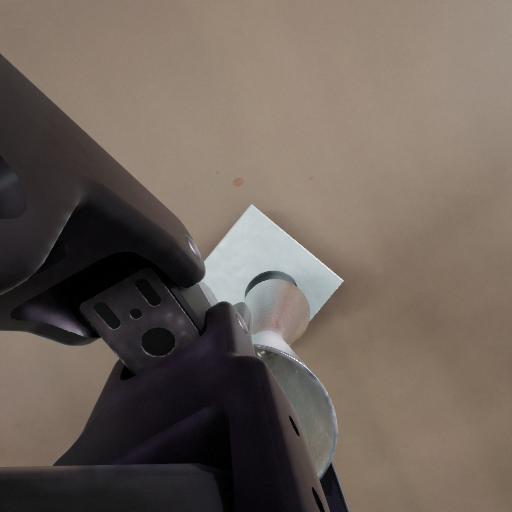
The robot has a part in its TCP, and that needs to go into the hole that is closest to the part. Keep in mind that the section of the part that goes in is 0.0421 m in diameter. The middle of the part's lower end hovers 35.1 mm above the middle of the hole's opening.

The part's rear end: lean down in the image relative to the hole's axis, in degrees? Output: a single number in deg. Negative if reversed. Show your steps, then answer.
Leading end at x=275, y=312
50 mm back along its center line: x=269, y=341
If it were straight, that would be at x=282, y=333
The difference has a component of 7.9 px down in the image
At about 2.1 px/mm, that's 7.9 / 2.1 = 3.8 mm
Its rear end leans asin(3.8 / 50) = 4° that way, so its leading end points up in the image
So: 4
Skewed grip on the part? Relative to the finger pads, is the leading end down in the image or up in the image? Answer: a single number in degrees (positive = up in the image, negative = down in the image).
2
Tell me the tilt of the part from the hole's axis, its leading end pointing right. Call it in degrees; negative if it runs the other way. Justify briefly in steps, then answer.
Leading end at x=275, y=312
50 mm back along its center line: x=269, y=341
If it were straight, that would be at x=282, y=333
The difference has a component of 13.2 px left
At about 2.12 px/mm, that's 13.2 / 2.12 = 6.2 mm
Its rear end leans asin(6.2 / 50) = 7° that way, so its leading end points right
So: 7
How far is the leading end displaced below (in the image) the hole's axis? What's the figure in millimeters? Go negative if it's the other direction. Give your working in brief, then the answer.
Leading end at x=275, y=312, hole at x=273, y=300
Gap along the axis ≈ 35.1 mm
Pushed straight in, it lands at x=272, y=302
Its miss has a component of 2.4 px down in the image
Scale that way ≈ 1.37 px/mm
Offset = 2.4 / 1.37 = 1.8 mm
So: 1.8
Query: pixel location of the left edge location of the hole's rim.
x=243, y=300
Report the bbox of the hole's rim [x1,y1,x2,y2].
[243, 270, 303, 329]
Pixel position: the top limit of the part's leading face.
x=275, y=278
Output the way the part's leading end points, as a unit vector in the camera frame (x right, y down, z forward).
[0.12, -0.10, 0.99]
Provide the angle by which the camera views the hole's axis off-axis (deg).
10°
